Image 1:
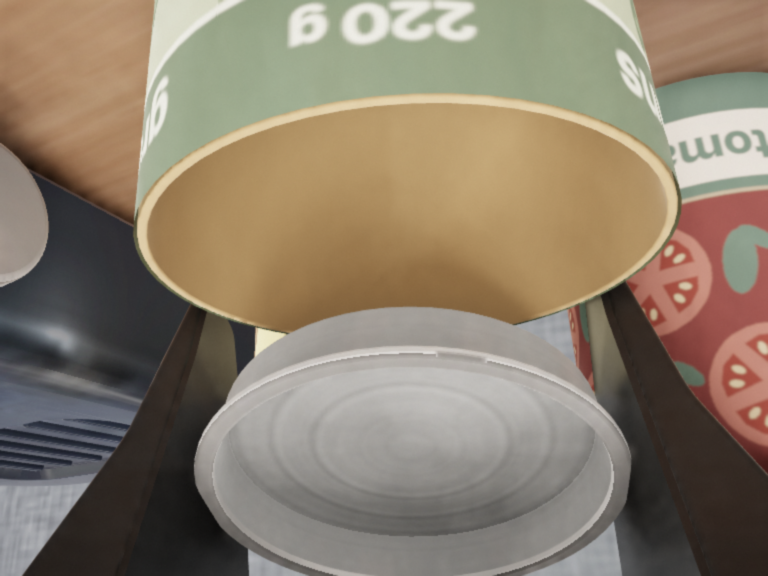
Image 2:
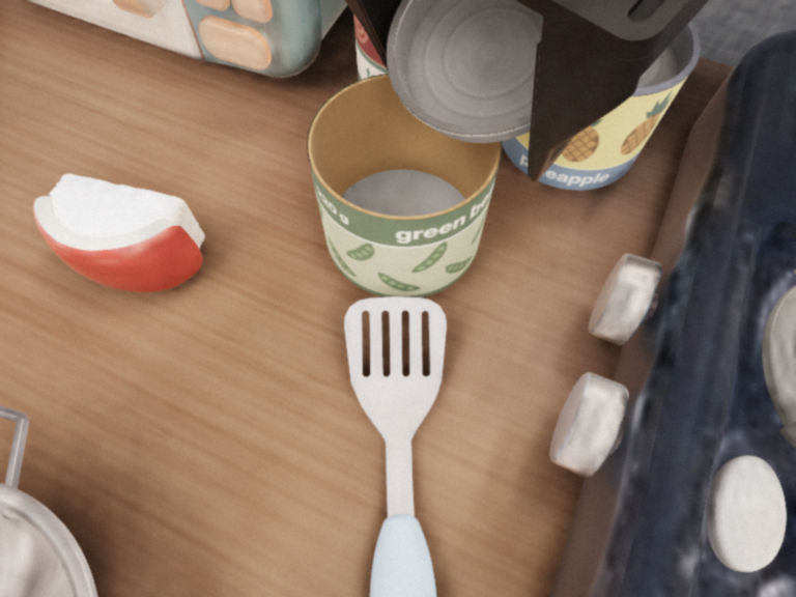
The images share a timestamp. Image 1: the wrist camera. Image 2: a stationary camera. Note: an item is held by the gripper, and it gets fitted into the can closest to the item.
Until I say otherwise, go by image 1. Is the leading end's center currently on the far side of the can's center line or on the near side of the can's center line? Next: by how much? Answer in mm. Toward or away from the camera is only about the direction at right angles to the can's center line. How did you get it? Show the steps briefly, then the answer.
Image 1: leading end at (410,436), can at (405,258)
Image 2: leading end at (492,55), can at (404,140)
Let g be the gap along the axis, d the offset away from image 1's camera, and s the offset to the right in image 1
s ≈ -0.8 mm
In image 1 it looks 28.2 mm out along the axis: 0.91 g + 0.42 d = 28.2
In image 2 it looks 27.0 mm across the axis (right is positive): 0.76 d - 0.65 s = 27.0
Solving: g = 14.9 mm, d = 34.8 mm
Final answer: far side, 34.8 mm
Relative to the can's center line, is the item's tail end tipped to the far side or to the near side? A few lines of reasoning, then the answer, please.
If it were straight, the item would be seen about 79° from end-on
It's seen about 55° from end-on
Its tail end leans 79 - 55 = 24° to the near side, so its leading end points to the far side
Final answer: near side
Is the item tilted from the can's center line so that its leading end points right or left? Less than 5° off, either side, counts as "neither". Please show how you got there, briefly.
Leading end at (410,436)
10 mm back along its center line: (410,492)
If it were straight, that would be at (413,501)
The difference has a component of 2.7 px left
At about 6.6 px/mm, that's 2.7 / 6.6 = 0.4 mm
Its tail end leans asin(0.4 / 10) = 2° that way, so its leading end points right
Final answer: neither
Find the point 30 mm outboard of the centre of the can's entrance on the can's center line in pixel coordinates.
(420,515)
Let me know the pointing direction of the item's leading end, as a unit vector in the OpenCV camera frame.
[0.02, -0.68, 0.73]
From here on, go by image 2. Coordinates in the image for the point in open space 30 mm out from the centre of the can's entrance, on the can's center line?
(406,59)
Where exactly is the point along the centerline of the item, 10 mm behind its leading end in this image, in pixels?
(488,35)
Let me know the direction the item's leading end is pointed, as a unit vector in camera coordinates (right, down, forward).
[0.29, 0.15, 0.95]
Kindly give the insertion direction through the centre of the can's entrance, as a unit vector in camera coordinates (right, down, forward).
[-0.01, 0.45, 0.89]
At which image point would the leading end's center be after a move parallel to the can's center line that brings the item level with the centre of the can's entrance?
(484,94)
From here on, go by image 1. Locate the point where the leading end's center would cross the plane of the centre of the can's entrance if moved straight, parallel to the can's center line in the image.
(405,346)
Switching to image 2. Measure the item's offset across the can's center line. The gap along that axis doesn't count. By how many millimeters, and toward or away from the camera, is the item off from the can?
24.7 mm away from the camera.
